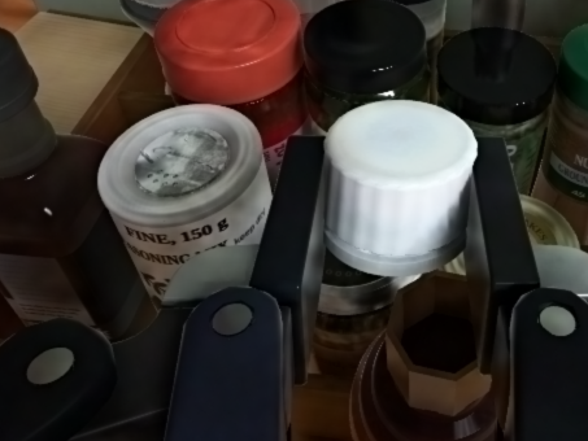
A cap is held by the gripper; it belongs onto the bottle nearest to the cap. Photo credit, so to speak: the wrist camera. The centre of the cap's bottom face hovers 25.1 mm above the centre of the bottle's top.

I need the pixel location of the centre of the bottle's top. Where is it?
[444, 320]

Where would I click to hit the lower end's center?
[397, 219]

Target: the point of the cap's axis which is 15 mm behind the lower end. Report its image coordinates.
[400, 155]

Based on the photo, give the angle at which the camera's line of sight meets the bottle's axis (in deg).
28 deg

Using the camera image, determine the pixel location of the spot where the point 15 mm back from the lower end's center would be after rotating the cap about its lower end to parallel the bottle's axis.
[395, 168]

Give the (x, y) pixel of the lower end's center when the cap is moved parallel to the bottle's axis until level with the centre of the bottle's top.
[399, 289]

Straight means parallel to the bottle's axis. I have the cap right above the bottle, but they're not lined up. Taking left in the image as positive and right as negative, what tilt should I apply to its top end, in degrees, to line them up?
3°

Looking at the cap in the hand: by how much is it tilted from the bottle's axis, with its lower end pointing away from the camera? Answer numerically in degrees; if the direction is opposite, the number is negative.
-13

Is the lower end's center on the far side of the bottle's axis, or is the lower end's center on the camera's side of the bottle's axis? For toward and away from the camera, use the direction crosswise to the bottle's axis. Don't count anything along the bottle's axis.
Far side

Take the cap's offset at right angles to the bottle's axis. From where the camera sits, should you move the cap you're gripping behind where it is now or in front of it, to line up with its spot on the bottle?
In front
